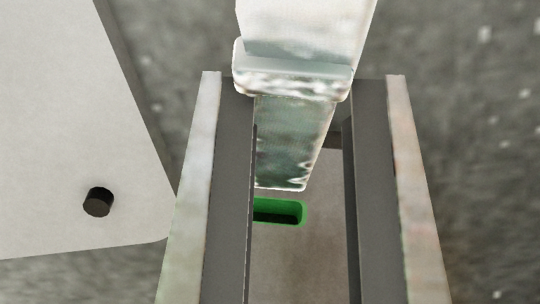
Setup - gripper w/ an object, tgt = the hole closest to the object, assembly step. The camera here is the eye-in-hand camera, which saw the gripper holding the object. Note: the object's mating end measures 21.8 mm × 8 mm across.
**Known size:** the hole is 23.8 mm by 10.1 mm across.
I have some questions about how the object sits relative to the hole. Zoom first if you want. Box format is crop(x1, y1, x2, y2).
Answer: crop(200, 120, 370, 290)
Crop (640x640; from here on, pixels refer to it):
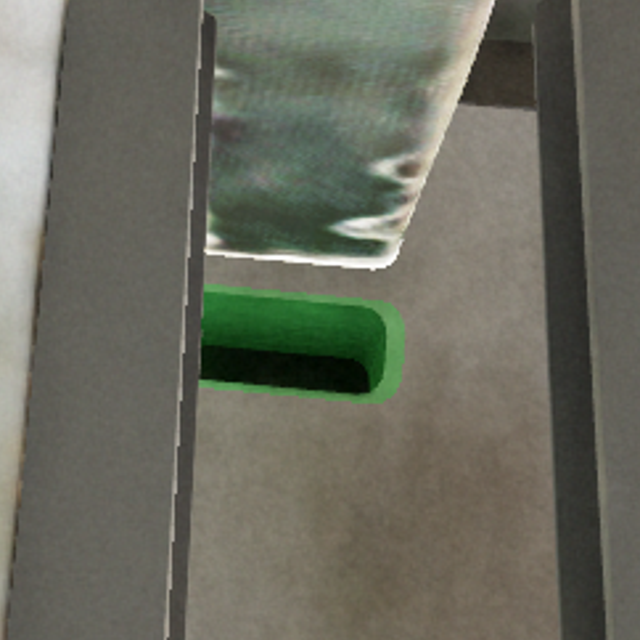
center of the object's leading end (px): [293, 228]
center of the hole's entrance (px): [280, 342]
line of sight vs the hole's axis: 11°
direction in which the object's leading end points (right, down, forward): [-0.02, 0.29, 0.96]
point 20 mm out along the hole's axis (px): [283, 306]

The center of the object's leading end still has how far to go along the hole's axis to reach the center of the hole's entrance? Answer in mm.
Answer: Unclear from nearly end-on: about 14 to 38 mm. A side view would help.
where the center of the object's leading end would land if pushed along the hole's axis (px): [288, 282]

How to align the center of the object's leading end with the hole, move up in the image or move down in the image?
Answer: down

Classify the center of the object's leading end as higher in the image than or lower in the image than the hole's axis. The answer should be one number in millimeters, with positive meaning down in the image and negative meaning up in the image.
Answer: -7

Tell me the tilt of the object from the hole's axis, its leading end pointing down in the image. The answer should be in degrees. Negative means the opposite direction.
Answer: 0
